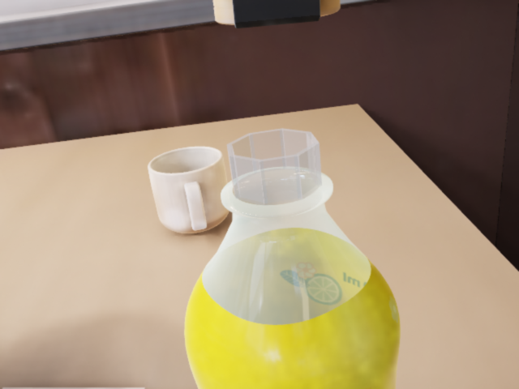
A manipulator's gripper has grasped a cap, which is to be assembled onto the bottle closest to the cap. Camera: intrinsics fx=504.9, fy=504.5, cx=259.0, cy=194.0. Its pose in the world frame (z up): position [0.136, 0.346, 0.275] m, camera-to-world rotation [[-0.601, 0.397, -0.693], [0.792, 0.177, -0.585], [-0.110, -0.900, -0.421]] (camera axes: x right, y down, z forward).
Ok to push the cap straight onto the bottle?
No. Move the cap 4.7 mm to the left and 3.8 mm nearer to the camera. Then slide it straight on.
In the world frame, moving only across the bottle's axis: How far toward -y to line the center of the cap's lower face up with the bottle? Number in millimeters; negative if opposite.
1.4
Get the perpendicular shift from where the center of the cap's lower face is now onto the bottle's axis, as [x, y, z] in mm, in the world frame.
[5.9, -1.4, 0.0]
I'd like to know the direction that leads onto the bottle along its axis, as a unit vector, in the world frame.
[0.00, 0.00, -1.00]
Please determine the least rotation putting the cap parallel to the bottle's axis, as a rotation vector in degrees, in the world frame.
[1, 1, 0]
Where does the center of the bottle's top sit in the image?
[271, 143]
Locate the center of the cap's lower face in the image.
[277, 15]
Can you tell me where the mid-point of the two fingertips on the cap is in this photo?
[271, 0]
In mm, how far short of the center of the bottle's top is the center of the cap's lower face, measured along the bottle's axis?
32.6 mm
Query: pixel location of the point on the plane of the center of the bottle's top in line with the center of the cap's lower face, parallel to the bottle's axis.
[288, 137]
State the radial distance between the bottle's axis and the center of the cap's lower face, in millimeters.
6.1 mm
